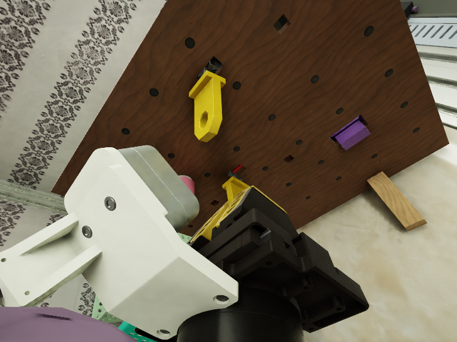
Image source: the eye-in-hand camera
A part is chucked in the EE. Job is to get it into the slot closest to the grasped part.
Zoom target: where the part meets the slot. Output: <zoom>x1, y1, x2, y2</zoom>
<zoom>180, 110, 280, 210</zoom>
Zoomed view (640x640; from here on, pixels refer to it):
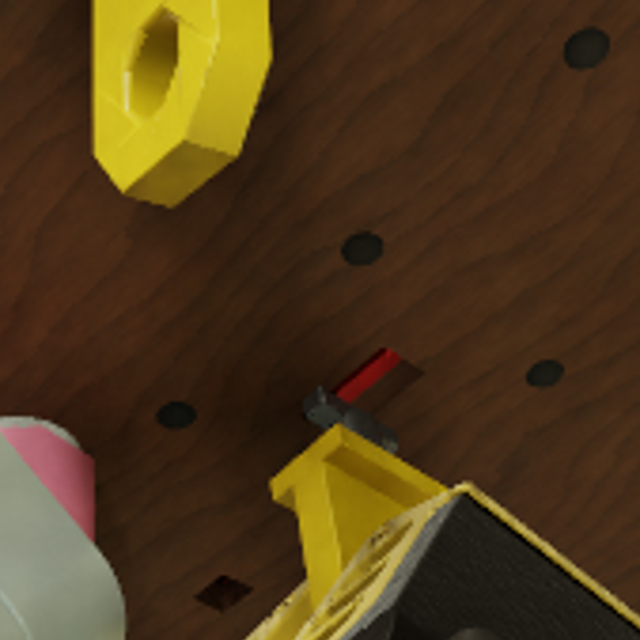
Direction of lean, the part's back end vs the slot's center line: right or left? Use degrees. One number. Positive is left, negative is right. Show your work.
Leading end at (349, 415)
20 mm back along its center line: (370, 513)
If it were straight, that would be at (371, 517)
The difference has a component of 0.3 px left
At about 7.18 px/mm, that's 0.3 / 7.18 = 0.0 mm
Its back end leans asin(0.0 / 20) = 0° that way
Answer: 0
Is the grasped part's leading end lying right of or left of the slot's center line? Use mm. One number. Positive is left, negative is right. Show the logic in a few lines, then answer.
Leading end at (349, 415), slot at (362, 394)
Gap along the axis ≈ 4.0 mm
Pushed straight in, it lands at (345, 396)
Its miss has a component of 17.3 px left
Scale that way ≈ 6.6 px/mm
Offset = 17.3 / 6.6 = 2.6 mm
Answer: 2.6
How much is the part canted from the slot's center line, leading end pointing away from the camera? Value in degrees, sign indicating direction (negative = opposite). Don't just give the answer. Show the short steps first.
If it were straight, the part would be seen about 47° from end-on
It's seen about 44° from end-on
Its back end leans 47 - 44 = 3° toward the camera, so its leading end points away from the camera
Answer: 3
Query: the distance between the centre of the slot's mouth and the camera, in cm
21.4 cm
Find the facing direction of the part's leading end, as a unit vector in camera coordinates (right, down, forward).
[-0.12, -0.67, 0.74]
